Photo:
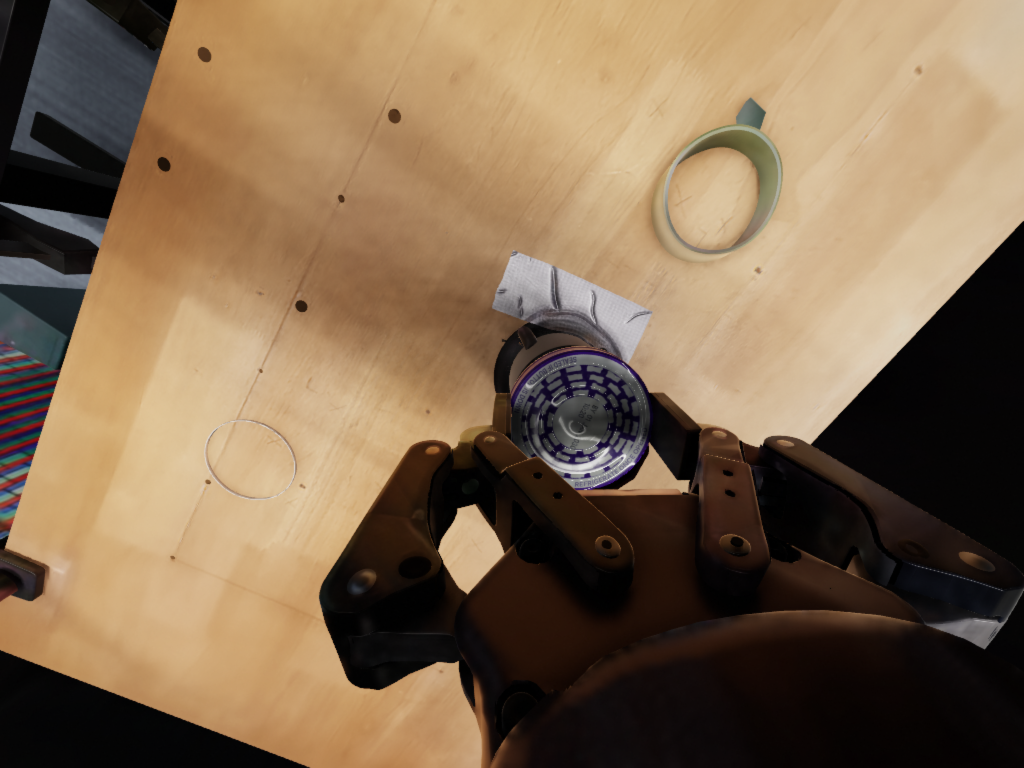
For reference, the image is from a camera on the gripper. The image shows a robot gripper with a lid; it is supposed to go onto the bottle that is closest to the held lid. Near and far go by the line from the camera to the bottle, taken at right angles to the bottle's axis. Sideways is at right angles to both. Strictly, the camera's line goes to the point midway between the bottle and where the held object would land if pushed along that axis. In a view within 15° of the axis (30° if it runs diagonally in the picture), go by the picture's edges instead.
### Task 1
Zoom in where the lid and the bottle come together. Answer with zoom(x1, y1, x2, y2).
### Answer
zoom(430, 250, 710, 530)
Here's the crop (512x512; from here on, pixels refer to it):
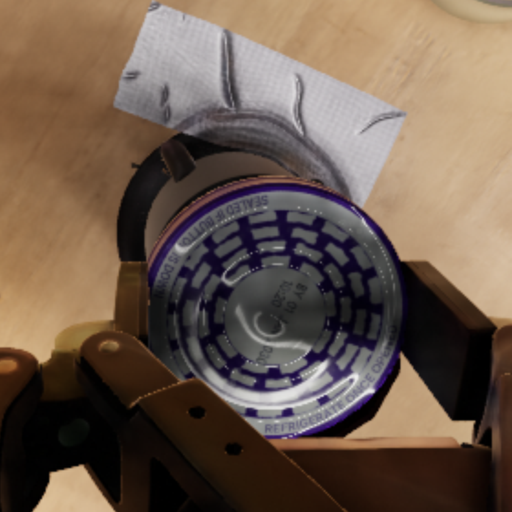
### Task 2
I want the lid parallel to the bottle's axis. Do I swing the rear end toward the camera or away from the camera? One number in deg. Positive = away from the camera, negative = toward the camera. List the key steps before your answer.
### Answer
If it were straight, the lid would be seen about 24° from end-on
It's seen about 20° from end-on
Its rear end leans 24 - 20 = 4° toward the camera, so its leading end points away from the camera
Answer: 4
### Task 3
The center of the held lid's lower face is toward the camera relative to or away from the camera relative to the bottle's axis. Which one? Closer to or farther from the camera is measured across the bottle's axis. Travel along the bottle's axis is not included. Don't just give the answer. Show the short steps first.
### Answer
Leading end at (268, 307), bottle at (293, 359)
Gap along the axis ≈ 8.5 mm
Pushed straight on, it lands at (262, 295)
Its miss has a component of 70.3 px toward the camera
Scale that way ≈ 3.37 px/mm
Offset = 70.3 / 3.37 = 20.9 mm
Answer: Toward
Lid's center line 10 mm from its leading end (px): (276, 319)
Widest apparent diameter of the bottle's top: 220 px
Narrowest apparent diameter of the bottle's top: 194 px
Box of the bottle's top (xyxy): [185, 256, 400, 453]
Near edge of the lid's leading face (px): (210, 191)
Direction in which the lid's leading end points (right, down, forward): [-0.02, -0.20, 0.98]
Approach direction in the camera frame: [-0.01, -0.28, 0.96]
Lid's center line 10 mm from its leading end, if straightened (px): (276, 322)
